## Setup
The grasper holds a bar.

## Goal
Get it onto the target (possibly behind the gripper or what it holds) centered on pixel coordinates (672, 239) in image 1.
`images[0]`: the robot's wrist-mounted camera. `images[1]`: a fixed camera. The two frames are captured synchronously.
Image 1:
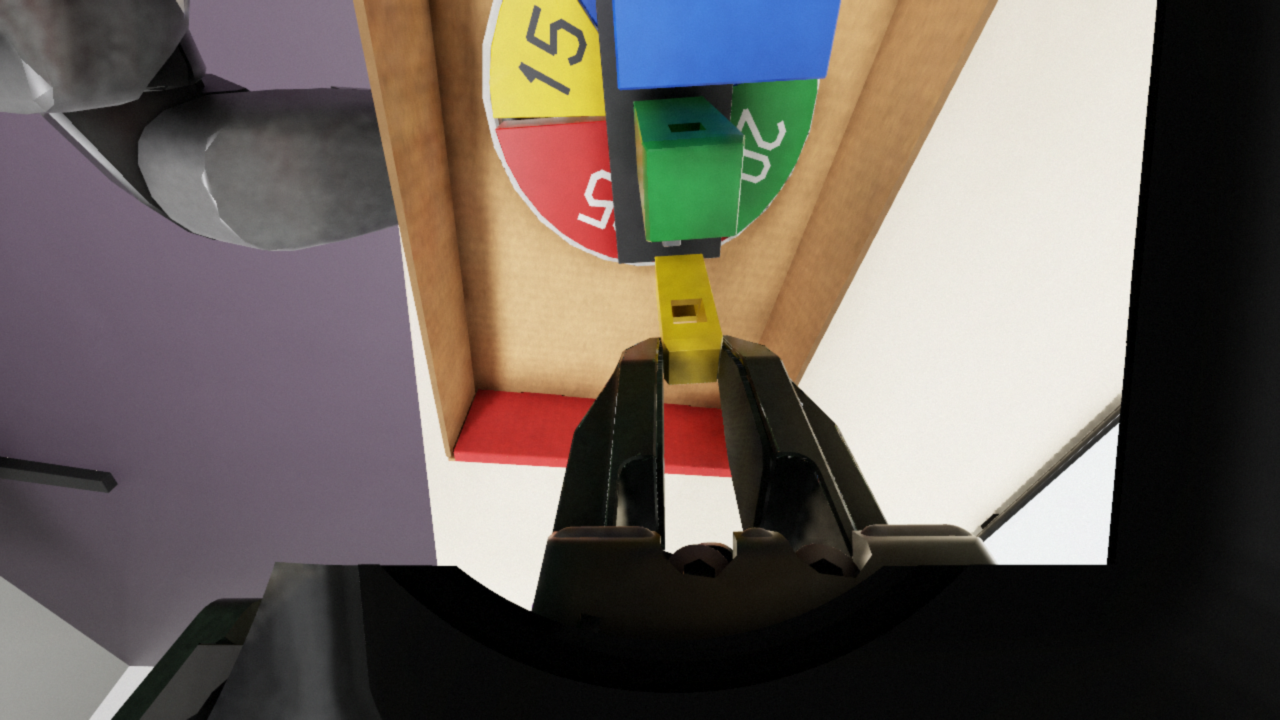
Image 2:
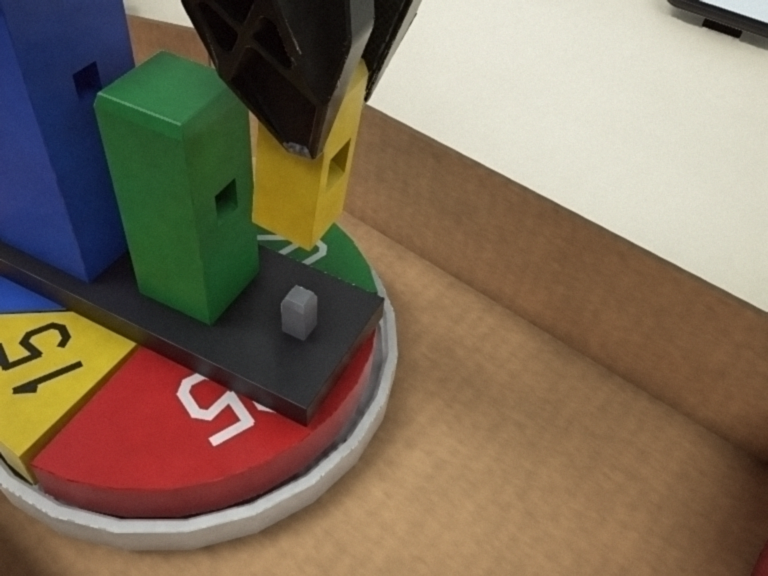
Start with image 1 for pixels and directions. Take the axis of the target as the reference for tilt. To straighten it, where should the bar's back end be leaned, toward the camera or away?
It should be leaned toward the camera.

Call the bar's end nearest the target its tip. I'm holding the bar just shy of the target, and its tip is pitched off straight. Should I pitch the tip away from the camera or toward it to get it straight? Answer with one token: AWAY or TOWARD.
AWAY

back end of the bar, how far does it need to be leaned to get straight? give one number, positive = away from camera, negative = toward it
-6°

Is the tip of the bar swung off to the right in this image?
Yes.

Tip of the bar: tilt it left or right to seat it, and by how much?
Left by 2°

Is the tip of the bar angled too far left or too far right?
Too far right

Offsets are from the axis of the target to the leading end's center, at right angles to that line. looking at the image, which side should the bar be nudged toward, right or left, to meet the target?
right
